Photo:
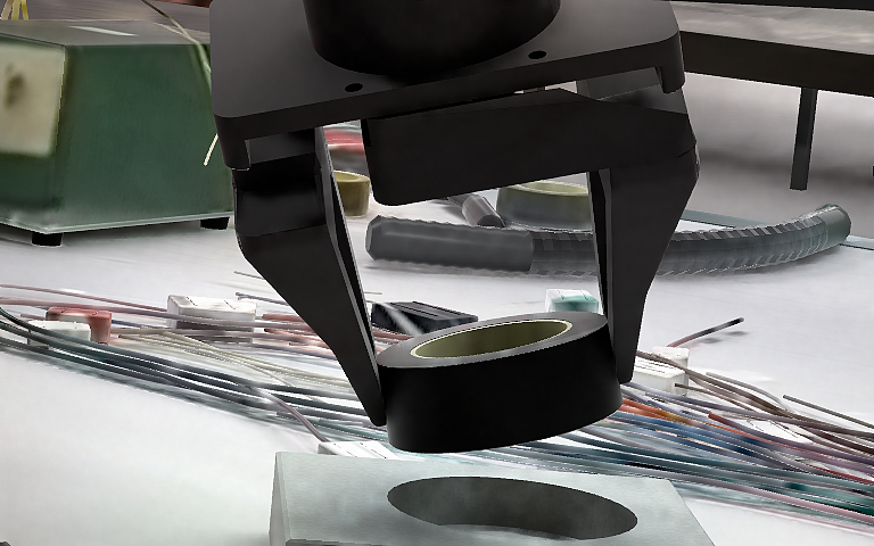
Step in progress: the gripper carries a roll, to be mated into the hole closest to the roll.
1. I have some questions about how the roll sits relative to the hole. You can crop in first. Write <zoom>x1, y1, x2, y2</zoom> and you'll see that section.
<zoom>250, 96, 700, 546</zoom>
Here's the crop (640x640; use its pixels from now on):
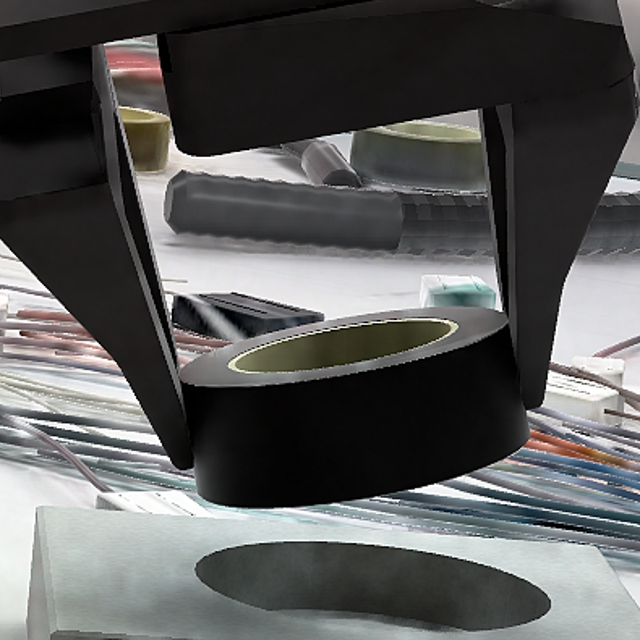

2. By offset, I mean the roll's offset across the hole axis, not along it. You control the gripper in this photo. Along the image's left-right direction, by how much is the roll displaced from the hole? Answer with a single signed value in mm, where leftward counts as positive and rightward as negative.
+4 mm

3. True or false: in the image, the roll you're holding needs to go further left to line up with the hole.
False

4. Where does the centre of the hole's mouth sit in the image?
[372, 584]

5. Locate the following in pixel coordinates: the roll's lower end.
[363, 464]

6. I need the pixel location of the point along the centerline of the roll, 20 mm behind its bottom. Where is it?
[343, 350]

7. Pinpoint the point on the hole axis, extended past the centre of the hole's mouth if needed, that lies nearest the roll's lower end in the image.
[384, 466]

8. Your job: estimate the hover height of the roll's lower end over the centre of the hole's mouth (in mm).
21 mm

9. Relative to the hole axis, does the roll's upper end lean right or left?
left

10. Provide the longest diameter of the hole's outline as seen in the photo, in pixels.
358 px

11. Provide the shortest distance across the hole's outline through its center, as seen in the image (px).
84 px

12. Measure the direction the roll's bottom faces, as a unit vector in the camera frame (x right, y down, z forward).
[0.17, 0.97, 0.14]

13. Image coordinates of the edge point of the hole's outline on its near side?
[369, 628]

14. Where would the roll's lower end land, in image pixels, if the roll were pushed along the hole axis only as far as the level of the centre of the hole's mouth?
[352, 582]

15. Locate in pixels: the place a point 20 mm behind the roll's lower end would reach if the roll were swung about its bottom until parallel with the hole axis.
[375, 349]
